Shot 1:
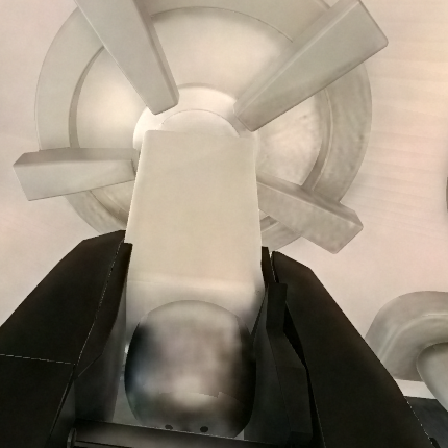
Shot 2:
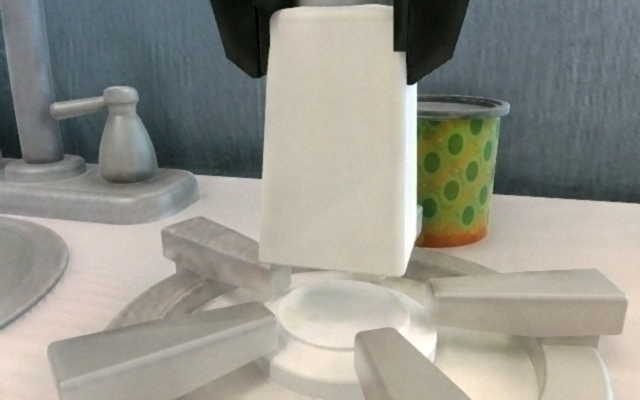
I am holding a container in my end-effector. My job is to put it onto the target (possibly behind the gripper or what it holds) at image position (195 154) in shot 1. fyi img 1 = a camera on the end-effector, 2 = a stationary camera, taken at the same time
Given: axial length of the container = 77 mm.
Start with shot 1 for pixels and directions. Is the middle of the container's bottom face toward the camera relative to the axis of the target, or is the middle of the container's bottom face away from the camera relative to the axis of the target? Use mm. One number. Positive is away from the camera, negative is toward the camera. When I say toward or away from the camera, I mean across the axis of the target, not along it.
-0.6

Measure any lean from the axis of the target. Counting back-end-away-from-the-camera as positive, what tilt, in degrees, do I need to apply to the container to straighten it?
-3.6 degrees

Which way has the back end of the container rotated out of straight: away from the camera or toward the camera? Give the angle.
Away from the camera, 3.6°

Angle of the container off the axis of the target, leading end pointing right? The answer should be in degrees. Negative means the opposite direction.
-0.3

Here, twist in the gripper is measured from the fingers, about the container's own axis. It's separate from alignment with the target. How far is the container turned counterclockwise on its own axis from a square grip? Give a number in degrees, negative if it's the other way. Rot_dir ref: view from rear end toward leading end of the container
+1.1
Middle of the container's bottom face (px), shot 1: [193, 177]
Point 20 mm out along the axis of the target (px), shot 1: [193, 182]
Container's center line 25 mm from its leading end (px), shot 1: [191, 228]
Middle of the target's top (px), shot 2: [343, 308]
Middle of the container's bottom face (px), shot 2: [343, 247]
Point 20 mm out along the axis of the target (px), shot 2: [344, 240]
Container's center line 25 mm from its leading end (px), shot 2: [345, 151]
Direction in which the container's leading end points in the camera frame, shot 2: [-0.01, 0.97, 0.24]
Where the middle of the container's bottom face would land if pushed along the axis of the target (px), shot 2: [342, 309]
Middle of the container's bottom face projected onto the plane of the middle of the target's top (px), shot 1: [195, 153]
